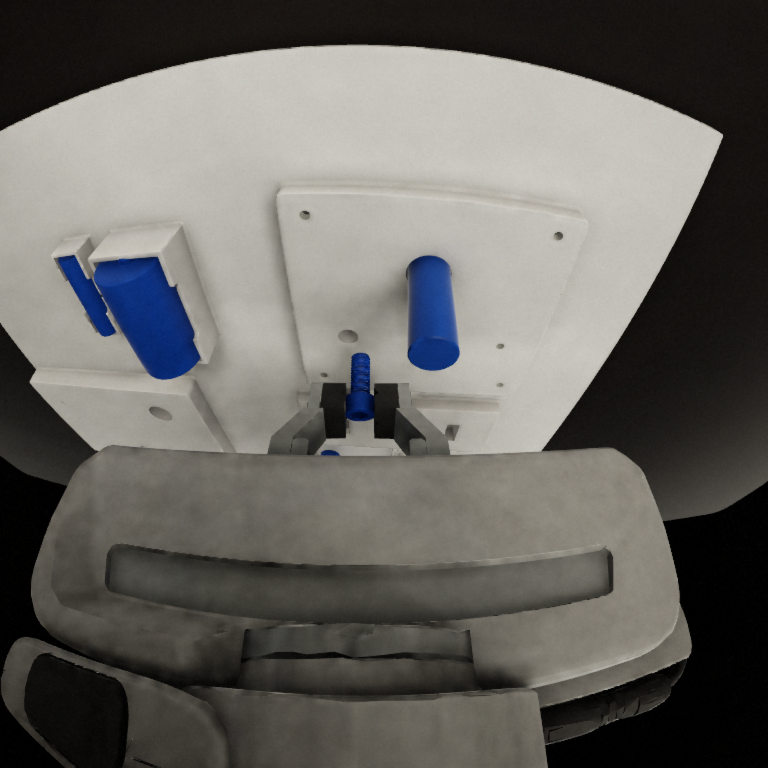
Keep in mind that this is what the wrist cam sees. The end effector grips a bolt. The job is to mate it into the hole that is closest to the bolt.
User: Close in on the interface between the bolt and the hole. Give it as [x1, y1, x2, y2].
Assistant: [310, 320, 430, 440]
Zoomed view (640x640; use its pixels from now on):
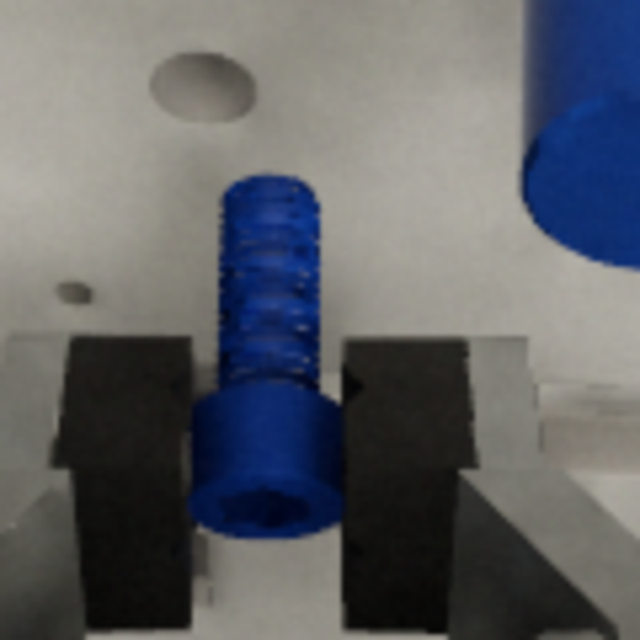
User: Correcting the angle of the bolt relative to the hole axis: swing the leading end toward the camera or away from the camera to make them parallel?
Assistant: away
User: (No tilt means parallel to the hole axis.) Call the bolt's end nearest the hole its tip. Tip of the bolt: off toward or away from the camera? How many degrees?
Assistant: Toward, 8°
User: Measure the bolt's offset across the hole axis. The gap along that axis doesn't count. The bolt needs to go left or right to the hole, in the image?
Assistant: Left
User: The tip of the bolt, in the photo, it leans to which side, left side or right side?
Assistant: left
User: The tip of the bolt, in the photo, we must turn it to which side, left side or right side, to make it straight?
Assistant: right
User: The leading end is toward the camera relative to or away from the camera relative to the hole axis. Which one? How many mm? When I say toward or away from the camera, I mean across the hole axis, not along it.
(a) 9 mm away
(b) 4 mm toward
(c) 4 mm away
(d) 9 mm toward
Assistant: c
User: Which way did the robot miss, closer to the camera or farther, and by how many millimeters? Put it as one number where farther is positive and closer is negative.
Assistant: +4 mm
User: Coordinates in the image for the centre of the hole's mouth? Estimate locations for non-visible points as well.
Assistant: (203, 90)
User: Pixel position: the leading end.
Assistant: (270, 200)
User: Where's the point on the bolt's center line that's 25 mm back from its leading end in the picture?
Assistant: (267, 476)
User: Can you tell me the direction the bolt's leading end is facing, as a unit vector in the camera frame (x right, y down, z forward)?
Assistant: [-0.02, -0.88, 0.47]
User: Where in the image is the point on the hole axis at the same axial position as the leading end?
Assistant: (193, 161)
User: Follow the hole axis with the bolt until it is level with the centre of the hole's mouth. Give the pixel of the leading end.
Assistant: (278, 130)
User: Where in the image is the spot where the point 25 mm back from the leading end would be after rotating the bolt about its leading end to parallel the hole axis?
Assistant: (244, 452)
